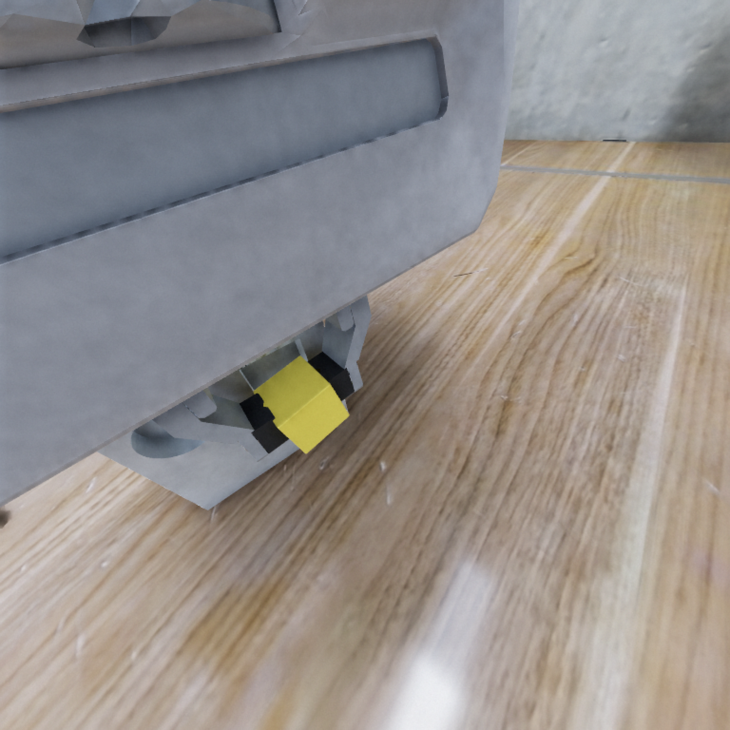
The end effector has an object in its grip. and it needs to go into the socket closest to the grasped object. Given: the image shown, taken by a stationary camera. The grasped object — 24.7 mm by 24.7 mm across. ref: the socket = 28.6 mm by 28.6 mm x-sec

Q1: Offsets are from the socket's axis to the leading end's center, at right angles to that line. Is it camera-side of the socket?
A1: No.
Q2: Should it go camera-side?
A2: Yes.
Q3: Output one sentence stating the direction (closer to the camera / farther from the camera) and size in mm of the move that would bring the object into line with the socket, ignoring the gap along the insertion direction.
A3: Move it 1.8 mm closer to the camera.
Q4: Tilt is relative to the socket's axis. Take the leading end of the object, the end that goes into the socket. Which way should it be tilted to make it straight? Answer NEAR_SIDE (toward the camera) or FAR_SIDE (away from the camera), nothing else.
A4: NEAR_SIDE
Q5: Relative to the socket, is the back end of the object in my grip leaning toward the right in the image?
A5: Yes
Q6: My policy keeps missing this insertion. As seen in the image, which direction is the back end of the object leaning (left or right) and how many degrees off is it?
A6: Right, 3.6 degrees
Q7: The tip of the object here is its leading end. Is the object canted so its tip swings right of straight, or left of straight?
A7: Left
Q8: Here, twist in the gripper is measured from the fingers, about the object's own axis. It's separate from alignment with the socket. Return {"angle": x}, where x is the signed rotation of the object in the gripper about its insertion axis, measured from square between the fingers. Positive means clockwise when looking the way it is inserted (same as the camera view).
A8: {"angle": -7.2}
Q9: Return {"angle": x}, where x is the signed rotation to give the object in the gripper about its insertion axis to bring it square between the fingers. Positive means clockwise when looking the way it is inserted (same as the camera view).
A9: {"angle": 7.2}
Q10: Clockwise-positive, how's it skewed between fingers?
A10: -7.2°
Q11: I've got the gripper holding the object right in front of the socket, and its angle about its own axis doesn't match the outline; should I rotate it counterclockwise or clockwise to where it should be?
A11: Rotate it 8.5° clockwise.
